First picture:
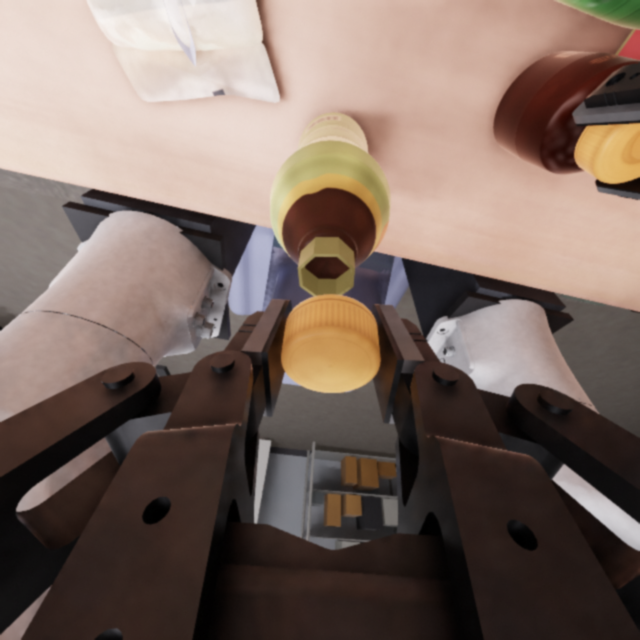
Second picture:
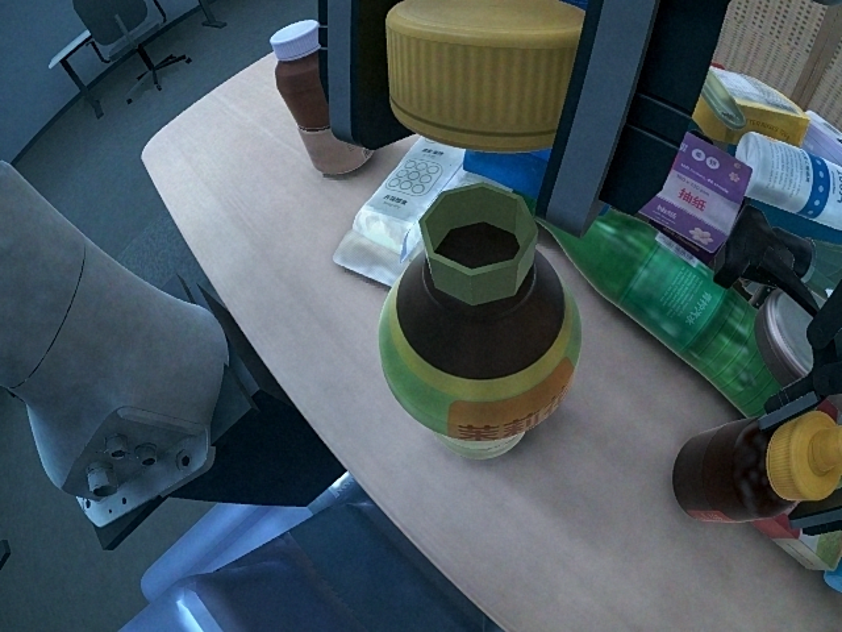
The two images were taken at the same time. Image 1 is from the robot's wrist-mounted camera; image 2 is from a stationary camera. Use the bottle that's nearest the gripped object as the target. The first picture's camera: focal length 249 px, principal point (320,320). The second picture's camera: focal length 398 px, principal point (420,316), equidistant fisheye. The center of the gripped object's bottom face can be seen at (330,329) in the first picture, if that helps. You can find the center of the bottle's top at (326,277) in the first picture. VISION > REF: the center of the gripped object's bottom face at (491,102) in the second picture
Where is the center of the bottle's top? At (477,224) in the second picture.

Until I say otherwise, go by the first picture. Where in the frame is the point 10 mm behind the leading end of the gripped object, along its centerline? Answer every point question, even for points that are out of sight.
(330,351)
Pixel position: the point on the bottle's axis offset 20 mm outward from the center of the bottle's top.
(324,310)
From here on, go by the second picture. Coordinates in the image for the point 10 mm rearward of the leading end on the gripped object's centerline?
(493,45)
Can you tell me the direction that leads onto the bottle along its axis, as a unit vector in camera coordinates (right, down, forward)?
[0.14, 0.44, 0.89]
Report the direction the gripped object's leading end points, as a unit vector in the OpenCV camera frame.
[0.07, 0.54, 0.84]
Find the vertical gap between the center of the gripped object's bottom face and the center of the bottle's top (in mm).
31.2
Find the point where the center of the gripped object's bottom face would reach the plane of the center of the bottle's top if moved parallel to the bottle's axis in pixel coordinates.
(493,223)
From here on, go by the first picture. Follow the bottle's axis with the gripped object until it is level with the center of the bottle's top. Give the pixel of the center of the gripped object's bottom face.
(332,274)
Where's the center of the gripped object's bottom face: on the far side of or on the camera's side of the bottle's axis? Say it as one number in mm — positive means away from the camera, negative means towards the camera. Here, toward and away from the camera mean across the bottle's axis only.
-2.0
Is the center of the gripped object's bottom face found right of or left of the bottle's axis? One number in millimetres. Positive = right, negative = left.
2.8
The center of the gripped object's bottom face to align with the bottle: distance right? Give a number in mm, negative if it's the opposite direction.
-2.8
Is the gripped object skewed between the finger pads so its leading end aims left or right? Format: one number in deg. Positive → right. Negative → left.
0
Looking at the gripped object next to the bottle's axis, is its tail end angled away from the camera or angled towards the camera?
towards
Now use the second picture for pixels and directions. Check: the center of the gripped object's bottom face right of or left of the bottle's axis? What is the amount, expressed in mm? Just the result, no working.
3.4 mm right
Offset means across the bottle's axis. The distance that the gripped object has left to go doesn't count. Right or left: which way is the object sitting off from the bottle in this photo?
right
